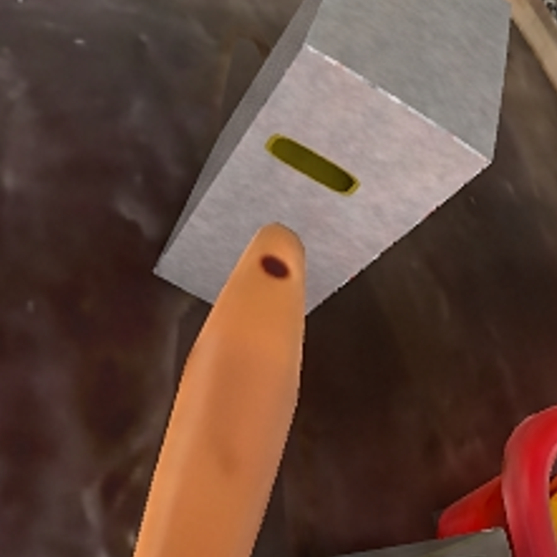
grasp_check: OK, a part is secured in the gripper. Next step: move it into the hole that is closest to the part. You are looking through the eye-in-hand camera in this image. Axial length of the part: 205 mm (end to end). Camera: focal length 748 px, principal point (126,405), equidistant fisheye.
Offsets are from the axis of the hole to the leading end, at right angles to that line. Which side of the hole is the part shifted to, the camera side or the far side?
The far side, 2.8 mm.
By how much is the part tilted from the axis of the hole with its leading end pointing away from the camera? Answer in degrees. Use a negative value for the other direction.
16
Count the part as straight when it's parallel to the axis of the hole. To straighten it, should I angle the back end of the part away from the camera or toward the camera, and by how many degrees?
Away from the camera, 16 degrees
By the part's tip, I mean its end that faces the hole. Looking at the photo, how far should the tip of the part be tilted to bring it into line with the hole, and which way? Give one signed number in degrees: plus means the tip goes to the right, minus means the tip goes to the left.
4°
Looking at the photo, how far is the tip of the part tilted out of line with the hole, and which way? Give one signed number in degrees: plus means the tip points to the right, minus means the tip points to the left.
-4°
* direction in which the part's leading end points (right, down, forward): [0.30, -0.75, 0.58]
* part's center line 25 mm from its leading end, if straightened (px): (246,323)
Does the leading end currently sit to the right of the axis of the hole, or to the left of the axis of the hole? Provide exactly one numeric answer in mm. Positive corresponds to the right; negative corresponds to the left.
-1.0
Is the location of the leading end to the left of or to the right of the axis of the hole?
left
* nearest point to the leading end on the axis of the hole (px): (289,225)
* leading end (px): (283,231)
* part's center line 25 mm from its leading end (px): (263,306)
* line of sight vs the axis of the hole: 48 degrees
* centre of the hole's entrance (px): (312,165)
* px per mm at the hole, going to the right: 4.4
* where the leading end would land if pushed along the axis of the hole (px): (306,171)
